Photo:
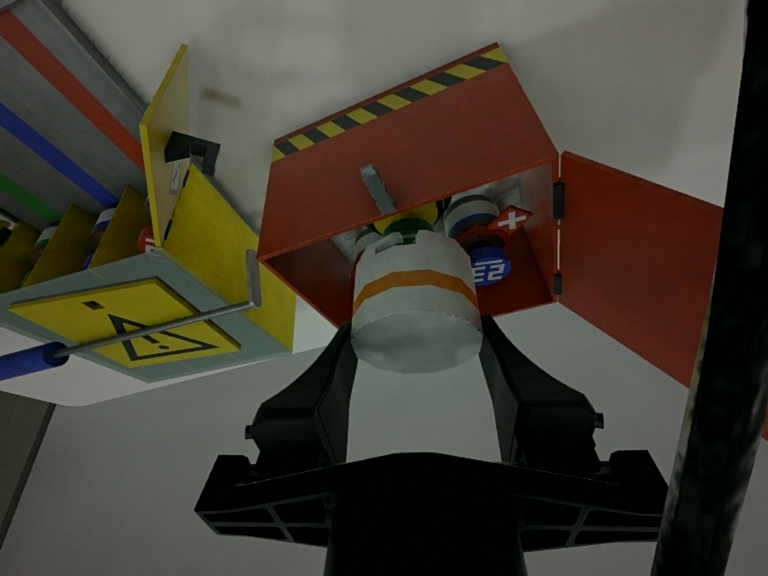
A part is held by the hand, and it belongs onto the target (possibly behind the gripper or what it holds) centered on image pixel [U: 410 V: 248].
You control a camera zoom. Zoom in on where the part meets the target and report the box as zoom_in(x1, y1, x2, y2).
zoom_in(310, 200, 530, 420)
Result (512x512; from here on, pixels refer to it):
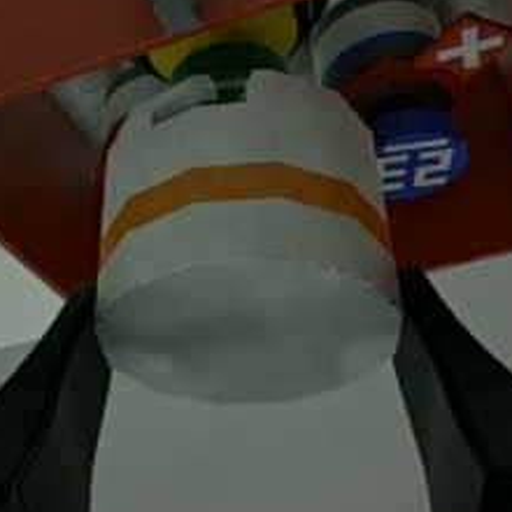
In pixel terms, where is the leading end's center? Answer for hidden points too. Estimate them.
(239, 164)
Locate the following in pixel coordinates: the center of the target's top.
(232, 113)
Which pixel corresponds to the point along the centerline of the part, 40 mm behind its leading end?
(246, 307)
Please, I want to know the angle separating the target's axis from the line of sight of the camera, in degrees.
50°
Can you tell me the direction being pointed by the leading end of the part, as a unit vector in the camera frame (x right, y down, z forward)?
[0.01, -0.80, 0.61]
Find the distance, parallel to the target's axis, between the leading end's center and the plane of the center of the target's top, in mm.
20.5 mm
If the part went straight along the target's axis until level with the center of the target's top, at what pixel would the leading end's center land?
(230, 100)
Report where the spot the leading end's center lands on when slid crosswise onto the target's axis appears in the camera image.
(242, 176)
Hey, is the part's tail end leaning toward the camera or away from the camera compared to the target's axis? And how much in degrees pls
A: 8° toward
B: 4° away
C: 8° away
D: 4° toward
D
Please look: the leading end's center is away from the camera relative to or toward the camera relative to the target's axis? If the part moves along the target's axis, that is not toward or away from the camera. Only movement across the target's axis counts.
Toward
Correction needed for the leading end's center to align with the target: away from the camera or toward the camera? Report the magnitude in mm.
Away, 5.1 mm
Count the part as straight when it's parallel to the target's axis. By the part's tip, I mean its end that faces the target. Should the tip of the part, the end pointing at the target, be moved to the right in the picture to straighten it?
No
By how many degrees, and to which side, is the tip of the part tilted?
4° to the right
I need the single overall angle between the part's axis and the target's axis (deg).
6°
